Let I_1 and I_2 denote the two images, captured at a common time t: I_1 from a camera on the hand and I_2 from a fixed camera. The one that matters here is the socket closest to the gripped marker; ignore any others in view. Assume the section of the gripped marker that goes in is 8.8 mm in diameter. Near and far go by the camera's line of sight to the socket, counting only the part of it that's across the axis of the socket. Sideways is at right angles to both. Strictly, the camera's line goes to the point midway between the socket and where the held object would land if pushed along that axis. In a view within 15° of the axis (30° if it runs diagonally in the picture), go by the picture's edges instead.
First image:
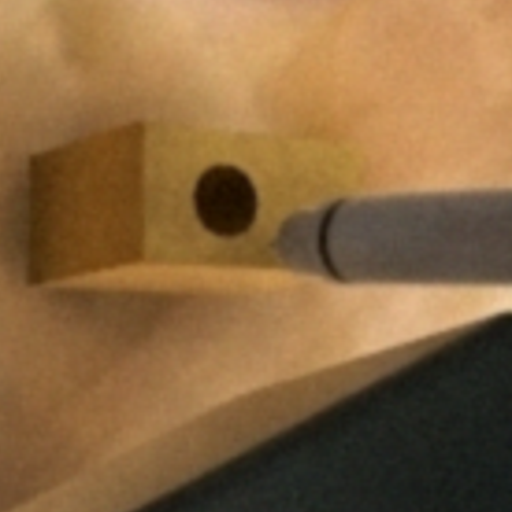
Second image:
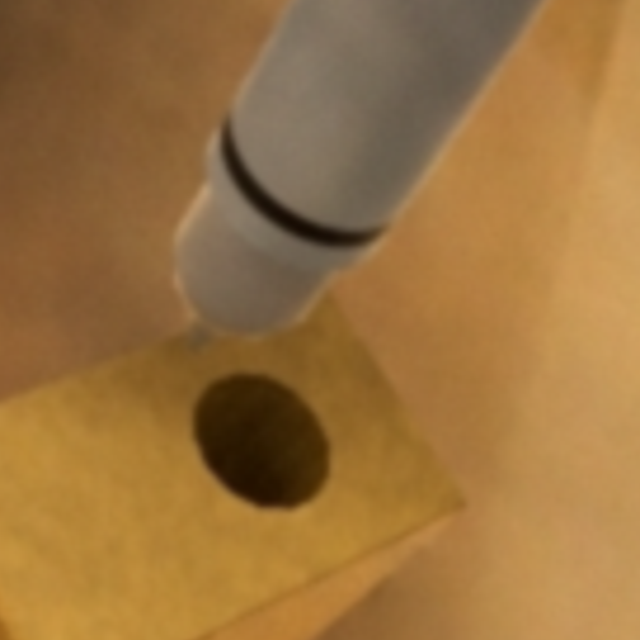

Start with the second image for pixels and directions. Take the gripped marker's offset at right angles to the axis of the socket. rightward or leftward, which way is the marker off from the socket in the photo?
leftward
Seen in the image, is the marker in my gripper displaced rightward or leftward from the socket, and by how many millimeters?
Leftward, 6.8 mm
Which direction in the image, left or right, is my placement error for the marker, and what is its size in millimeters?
Left, 6.8 mm
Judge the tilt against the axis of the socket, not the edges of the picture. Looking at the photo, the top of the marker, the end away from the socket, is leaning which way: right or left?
left
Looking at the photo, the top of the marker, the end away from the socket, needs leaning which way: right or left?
right
